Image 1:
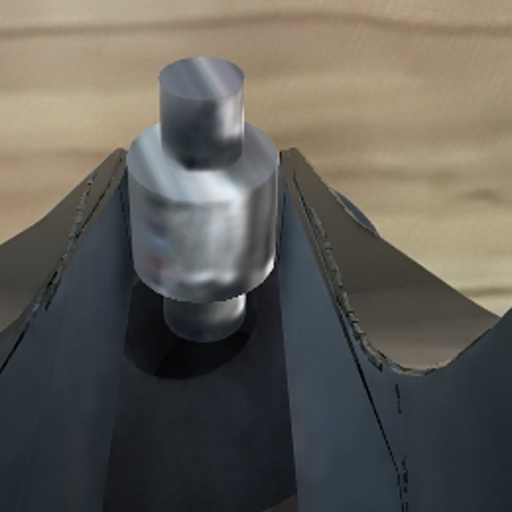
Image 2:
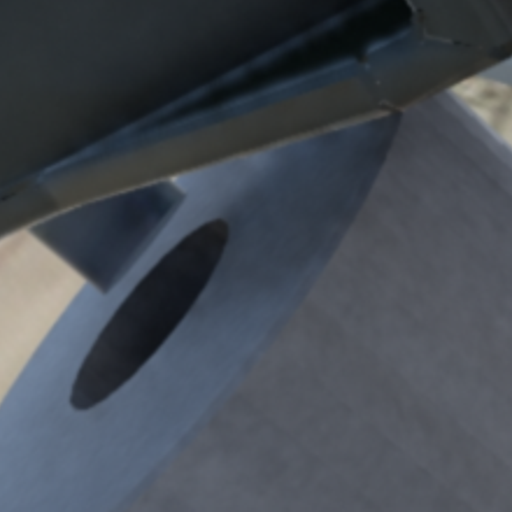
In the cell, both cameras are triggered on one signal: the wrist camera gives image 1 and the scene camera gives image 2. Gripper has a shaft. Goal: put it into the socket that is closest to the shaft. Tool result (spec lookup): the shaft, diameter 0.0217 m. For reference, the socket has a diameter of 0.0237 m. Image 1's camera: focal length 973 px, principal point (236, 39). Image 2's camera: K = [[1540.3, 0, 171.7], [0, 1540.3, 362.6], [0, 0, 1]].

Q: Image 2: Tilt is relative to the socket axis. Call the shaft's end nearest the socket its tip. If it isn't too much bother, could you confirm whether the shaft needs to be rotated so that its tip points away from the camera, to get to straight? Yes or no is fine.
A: Yes
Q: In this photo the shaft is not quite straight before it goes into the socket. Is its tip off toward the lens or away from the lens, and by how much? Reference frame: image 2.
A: Toward the lens, 16°
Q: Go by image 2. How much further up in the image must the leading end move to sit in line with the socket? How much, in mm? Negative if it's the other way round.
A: -5.1
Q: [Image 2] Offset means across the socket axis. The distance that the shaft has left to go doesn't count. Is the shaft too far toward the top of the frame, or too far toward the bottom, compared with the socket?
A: Too far toward the top
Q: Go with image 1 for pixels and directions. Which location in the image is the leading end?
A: (204, 312)
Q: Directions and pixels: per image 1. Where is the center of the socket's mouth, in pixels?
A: (187, 314)
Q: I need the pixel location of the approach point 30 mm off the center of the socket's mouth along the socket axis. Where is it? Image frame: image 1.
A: (141, 192)
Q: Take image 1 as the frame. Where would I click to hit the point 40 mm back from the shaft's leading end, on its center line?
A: (201, 96)
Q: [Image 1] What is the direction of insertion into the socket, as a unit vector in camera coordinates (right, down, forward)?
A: [0.19, 0.77, 0.61]
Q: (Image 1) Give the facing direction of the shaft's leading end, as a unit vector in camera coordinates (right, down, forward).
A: [0.00, 0.88, 0.47]
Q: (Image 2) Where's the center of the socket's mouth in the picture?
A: (147, 313)
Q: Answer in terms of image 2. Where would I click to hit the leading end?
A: (145, 244)
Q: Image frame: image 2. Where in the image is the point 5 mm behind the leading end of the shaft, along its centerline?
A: (106, 211)
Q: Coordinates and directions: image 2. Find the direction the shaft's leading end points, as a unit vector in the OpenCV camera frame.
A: [0.77, 0.64, 0.00]
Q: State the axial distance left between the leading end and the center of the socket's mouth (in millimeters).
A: 4.5 mm
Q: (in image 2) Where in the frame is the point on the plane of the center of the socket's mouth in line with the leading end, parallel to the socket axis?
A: (179, 272)
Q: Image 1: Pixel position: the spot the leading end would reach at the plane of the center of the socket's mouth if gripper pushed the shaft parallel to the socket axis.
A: (210, 328)
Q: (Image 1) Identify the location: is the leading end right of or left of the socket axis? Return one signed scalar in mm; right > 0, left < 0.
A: +2.7
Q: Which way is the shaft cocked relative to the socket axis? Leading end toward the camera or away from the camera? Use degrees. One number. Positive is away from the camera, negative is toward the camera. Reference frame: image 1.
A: -7
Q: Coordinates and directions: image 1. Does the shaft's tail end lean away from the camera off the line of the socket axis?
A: yes
